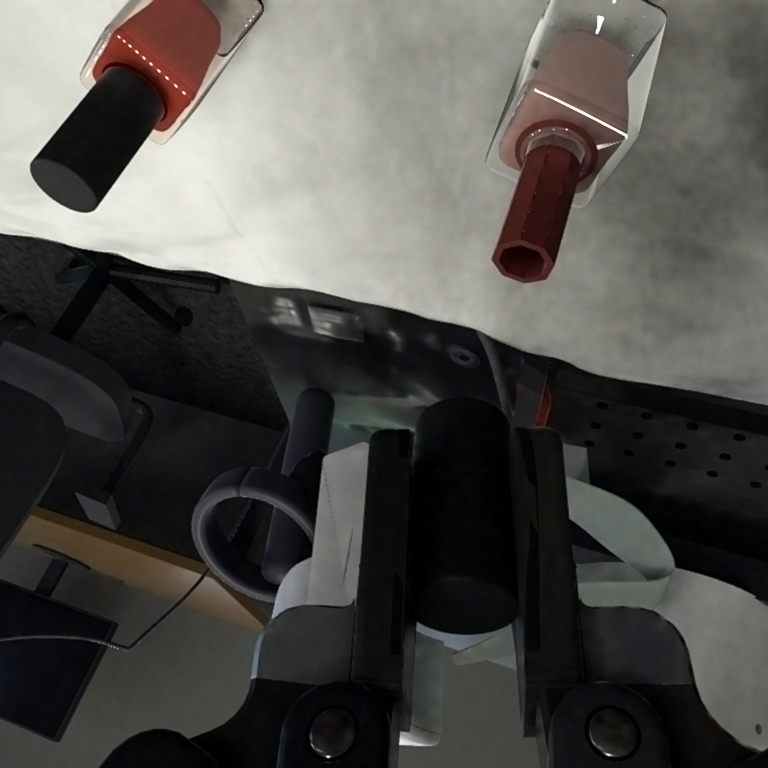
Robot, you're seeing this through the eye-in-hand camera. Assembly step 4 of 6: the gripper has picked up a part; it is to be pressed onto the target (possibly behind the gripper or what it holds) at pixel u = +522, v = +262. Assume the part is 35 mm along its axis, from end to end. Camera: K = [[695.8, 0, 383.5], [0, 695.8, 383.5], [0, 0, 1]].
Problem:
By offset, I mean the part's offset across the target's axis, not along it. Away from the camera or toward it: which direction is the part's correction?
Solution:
Toward the camera.

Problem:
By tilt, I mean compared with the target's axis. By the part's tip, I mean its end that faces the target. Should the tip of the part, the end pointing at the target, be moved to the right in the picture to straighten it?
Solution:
Yes

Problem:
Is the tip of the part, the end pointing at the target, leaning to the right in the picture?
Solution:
No

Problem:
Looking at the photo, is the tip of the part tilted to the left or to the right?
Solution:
To the left.

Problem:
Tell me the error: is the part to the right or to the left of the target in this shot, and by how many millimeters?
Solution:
To the left, 1.4 millimeters

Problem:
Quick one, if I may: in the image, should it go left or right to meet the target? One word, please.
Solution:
right

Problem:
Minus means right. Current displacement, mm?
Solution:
1.4 mm

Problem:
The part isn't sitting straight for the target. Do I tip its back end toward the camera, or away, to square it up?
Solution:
Away
